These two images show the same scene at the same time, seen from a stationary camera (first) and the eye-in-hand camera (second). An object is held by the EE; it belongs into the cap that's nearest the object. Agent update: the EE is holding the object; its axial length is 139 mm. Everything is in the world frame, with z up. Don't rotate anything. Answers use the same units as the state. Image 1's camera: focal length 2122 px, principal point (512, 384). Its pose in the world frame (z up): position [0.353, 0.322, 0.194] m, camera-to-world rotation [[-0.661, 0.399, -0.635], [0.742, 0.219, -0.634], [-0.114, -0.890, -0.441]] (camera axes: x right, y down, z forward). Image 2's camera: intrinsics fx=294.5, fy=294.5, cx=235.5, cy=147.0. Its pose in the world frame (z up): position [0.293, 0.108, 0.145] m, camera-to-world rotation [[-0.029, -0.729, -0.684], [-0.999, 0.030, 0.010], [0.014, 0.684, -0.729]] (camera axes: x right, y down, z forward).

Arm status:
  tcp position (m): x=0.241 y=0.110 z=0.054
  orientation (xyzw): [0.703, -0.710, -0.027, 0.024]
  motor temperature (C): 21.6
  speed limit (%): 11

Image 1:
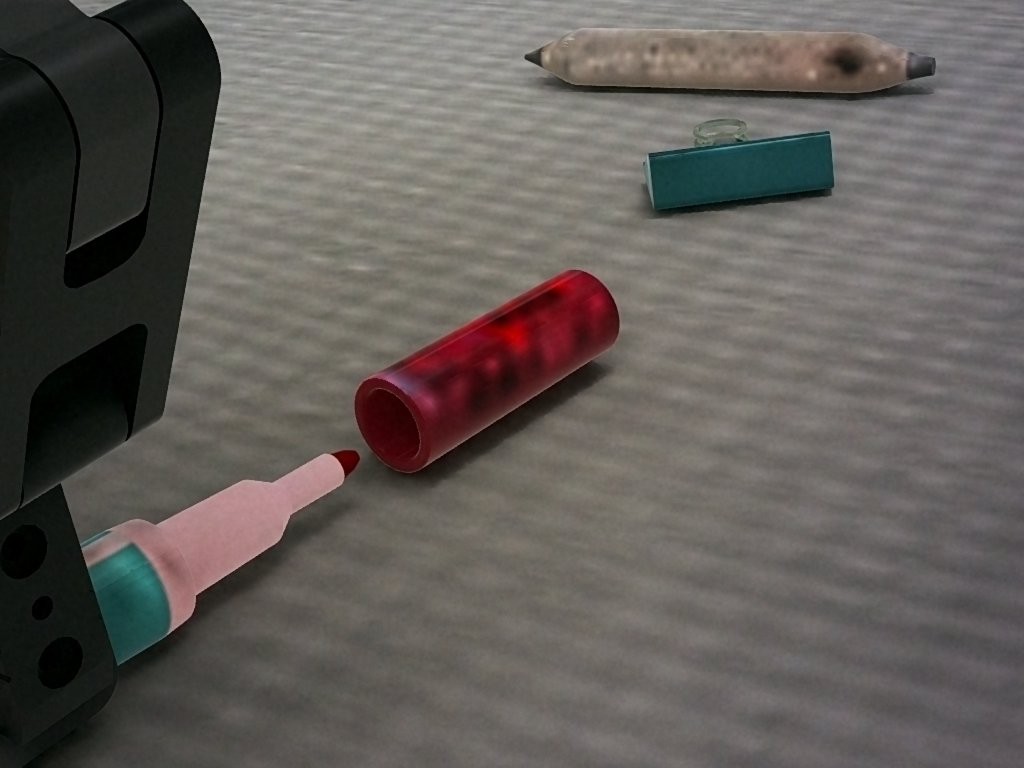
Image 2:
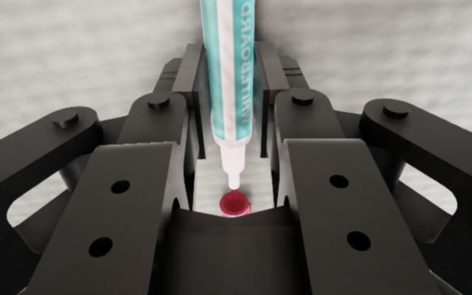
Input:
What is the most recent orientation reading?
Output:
[0.703, -0.710, -0.027, 0.024]
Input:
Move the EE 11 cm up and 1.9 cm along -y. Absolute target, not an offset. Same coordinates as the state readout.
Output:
x=0.241 y=0.091 z=0.164
